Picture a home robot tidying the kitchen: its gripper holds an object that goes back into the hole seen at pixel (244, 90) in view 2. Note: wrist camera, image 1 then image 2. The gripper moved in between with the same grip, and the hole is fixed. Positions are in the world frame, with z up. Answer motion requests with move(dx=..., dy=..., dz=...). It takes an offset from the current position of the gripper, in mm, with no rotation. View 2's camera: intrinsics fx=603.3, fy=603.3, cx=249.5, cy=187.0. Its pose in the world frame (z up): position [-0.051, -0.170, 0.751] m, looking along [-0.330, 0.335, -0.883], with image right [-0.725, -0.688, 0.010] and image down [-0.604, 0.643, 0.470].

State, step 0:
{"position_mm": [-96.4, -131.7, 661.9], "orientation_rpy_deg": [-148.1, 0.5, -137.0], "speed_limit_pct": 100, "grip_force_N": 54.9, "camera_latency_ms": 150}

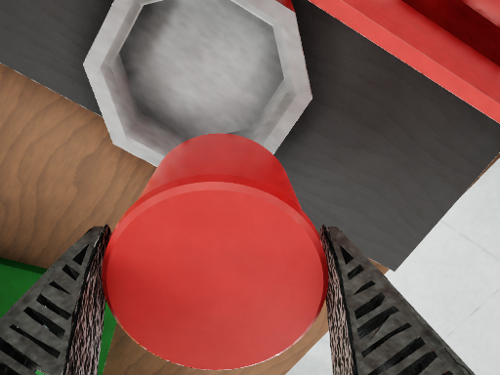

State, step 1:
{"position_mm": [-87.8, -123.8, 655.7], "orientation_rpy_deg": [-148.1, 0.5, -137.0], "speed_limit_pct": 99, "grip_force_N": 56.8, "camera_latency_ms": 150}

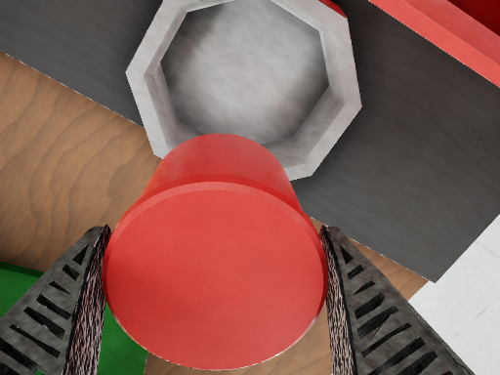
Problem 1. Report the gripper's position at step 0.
[-96.4, -131.7, 661.9]

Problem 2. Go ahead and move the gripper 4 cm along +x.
move(dx=40.0, dy=0.0, dz=0.0)

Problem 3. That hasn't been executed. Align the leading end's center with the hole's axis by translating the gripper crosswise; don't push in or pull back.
move(dx=8.6, dy=-17.2, dz=0.0)

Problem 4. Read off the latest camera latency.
150 ms
